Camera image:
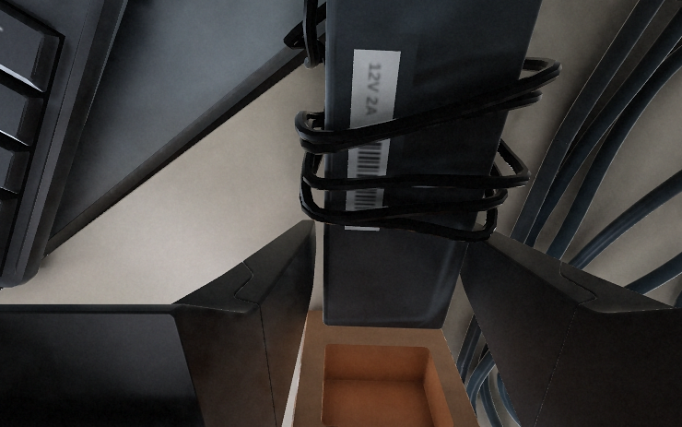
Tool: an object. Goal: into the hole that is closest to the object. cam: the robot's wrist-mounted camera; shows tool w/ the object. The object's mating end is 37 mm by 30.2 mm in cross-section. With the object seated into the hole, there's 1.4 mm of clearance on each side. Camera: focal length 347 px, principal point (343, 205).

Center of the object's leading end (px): (379, 292)
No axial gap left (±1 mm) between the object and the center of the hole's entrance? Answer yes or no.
No
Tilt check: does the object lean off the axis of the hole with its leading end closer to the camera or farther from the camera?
Farther
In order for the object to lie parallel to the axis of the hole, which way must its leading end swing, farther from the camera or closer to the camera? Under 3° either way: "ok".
Closer
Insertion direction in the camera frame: [-0.05, 0.93, 0.36]
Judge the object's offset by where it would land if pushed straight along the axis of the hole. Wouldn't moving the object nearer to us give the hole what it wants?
Yes
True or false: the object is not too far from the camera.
False
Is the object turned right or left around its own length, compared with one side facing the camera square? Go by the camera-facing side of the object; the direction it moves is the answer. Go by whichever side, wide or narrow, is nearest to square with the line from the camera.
Right
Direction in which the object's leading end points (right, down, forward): [-0.04, 0.84, 0.54]
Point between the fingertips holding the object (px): (378, 235)
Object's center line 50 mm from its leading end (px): (398, 157)
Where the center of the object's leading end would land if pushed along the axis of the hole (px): (372, 355)
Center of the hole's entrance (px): (382, 381)
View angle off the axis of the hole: 43°
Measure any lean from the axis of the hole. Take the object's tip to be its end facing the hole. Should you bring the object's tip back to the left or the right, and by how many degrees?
The right, 2°
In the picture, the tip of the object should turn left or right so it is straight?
right
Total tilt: 12°
